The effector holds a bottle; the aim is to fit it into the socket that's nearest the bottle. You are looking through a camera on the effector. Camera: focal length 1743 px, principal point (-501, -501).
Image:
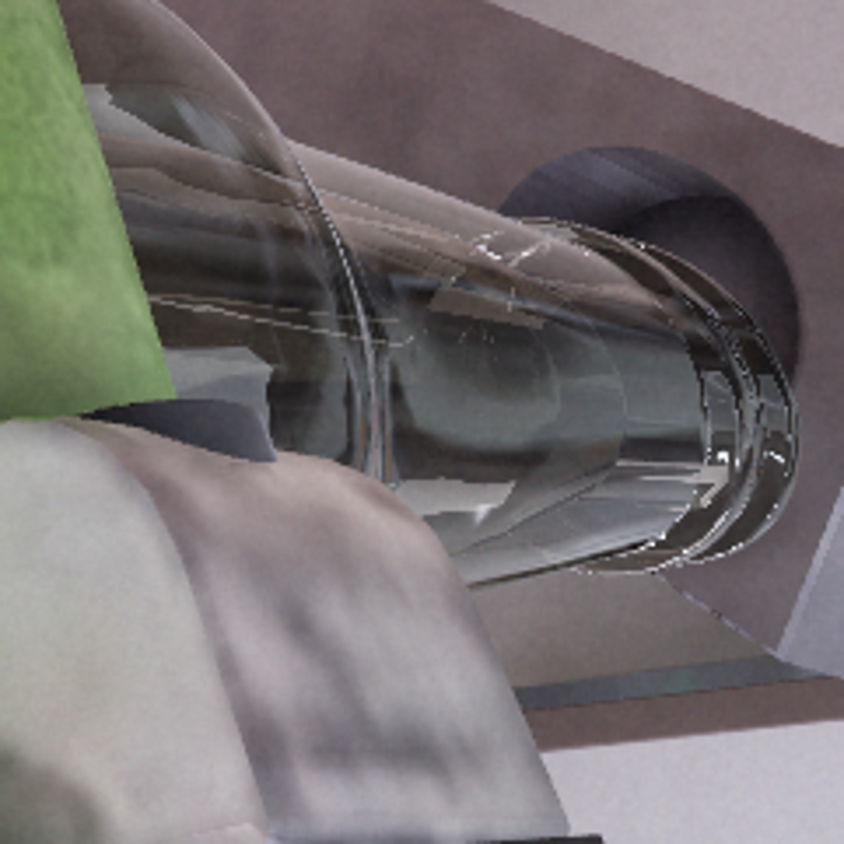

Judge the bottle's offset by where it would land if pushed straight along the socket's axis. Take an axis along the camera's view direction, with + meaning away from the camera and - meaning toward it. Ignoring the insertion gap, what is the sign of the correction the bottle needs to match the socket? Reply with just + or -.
+
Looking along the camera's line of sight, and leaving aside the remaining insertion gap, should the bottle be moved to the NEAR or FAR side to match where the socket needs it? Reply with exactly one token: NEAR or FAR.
FAR
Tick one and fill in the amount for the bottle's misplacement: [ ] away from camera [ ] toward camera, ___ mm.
Toward camera, 5 mm
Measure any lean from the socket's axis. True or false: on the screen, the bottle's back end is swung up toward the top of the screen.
False
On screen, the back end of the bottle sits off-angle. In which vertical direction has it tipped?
Down
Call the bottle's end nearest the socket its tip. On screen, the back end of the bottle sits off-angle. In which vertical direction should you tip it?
Up
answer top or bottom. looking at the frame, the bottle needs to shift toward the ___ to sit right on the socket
top
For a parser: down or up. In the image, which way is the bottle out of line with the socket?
down
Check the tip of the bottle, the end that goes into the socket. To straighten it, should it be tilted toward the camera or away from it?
Toward the camera
